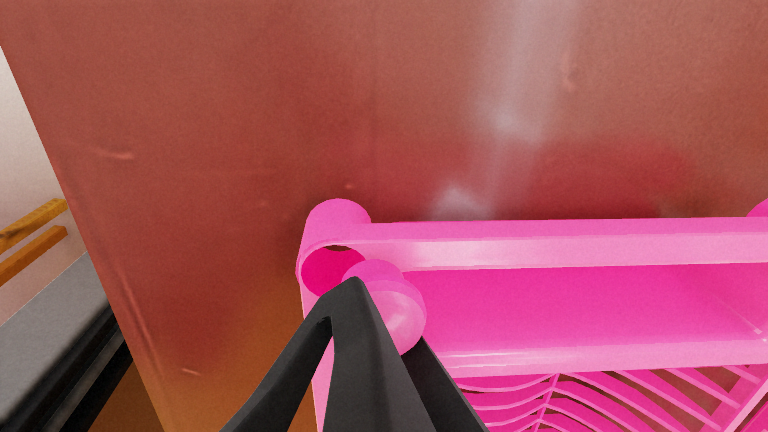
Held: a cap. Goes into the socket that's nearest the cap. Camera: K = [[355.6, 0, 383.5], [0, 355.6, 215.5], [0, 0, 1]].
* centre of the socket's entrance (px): [335, 273]
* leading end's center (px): [372, 286]
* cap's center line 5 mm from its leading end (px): [374, 295]
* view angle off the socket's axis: 38°
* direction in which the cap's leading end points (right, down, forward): [-0.13, -0.43, 0.89]
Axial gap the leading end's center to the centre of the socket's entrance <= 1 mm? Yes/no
no
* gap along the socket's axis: 4.7 mm
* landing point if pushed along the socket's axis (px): [372, 277]
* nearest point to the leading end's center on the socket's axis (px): [335, 282]
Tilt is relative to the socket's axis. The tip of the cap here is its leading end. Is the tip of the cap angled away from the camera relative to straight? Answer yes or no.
yes
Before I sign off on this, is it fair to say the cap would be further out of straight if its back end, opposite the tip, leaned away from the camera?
No
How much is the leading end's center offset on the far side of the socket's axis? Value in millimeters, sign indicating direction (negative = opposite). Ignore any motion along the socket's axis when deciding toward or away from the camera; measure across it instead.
2.0
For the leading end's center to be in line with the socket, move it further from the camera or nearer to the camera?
nearer
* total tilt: 4°
